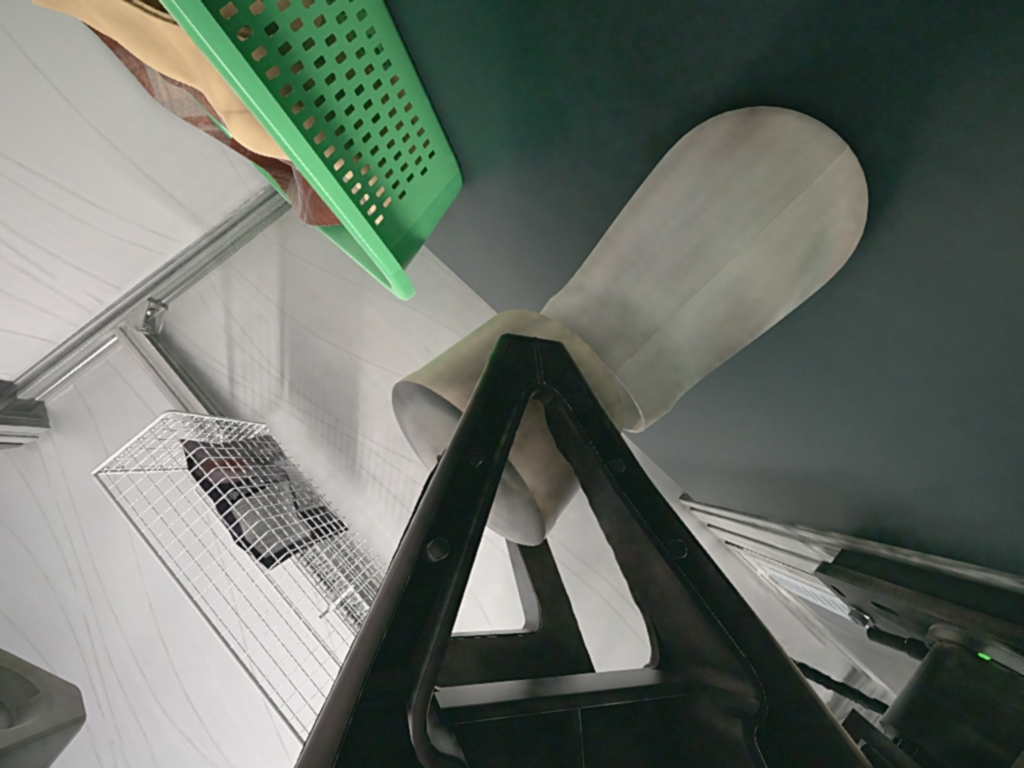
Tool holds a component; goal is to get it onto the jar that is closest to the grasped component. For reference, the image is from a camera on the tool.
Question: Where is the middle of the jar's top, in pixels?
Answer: (582, 379)

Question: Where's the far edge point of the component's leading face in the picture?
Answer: (517, 417)

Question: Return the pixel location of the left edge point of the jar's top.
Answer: (528, 327)

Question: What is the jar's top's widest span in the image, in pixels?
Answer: 155

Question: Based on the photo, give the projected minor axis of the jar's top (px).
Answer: 45

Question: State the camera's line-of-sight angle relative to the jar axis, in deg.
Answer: 74

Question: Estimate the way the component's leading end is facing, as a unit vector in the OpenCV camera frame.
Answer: [0.64, -0.57, 0.51]

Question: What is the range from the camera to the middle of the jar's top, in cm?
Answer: 11.5 cm

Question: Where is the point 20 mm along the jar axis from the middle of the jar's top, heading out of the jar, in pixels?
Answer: (537, 425)

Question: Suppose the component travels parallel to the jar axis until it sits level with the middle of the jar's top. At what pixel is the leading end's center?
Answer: (571, 360)

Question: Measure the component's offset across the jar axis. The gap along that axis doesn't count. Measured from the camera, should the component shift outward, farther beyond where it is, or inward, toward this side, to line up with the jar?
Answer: Outward

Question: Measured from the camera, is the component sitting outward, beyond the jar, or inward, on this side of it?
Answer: Inward

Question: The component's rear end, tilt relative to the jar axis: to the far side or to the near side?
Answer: near side

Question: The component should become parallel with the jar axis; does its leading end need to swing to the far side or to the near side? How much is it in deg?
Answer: 23 degrees to the near side
